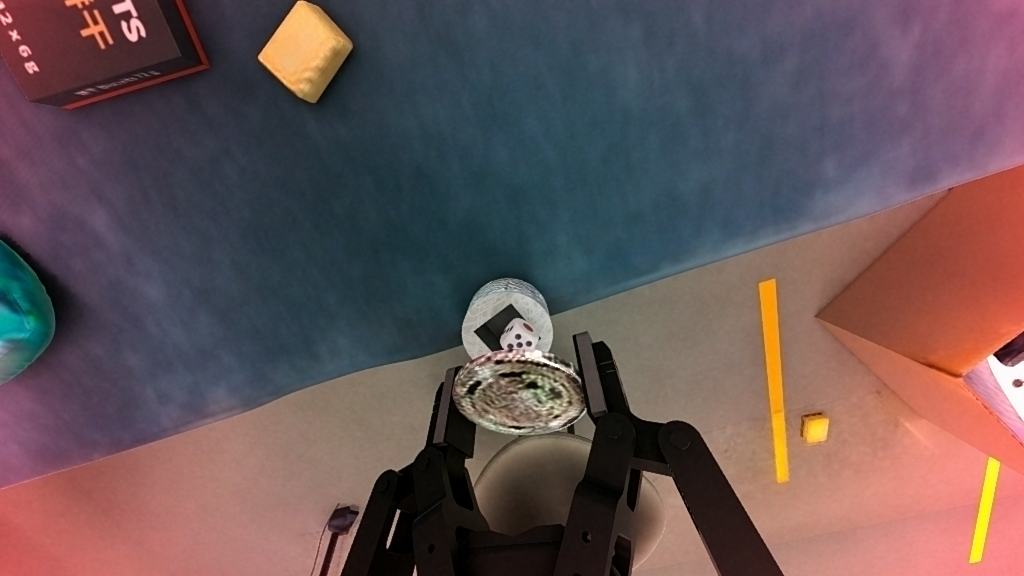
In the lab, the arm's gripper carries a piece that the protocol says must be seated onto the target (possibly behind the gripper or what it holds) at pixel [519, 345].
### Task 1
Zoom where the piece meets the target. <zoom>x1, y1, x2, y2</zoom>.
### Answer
<zoom>440, 280, 620, 460</zoom>
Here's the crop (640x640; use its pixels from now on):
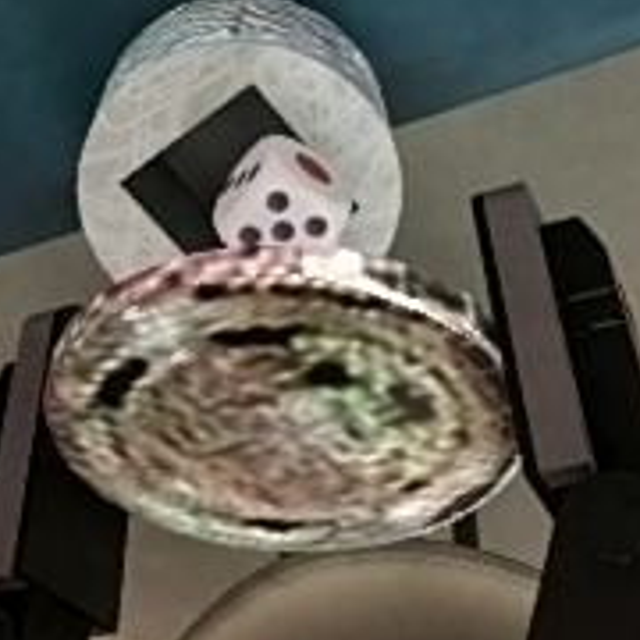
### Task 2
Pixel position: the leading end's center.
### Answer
(287, 405)
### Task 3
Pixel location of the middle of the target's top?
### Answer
(283, 231)
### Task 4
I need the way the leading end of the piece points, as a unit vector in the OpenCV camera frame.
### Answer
[0.04, -0.61, 0.79]
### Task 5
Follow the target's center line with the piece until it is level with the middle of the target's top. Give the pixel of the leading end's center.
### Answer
(283, 232)
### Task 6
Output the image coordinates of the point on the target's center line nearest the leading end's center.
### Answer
(286, 403)
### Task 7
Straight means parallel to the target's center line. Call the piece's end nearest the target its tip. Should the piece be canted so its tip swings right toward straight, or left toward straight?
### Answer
Left
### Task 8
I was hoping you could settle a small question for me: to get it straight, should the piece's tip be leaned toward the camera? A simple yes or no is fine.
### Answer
No
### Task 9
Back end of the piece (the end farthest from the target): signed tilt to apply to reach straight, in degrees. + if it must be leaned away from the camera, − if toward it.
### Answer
-19°
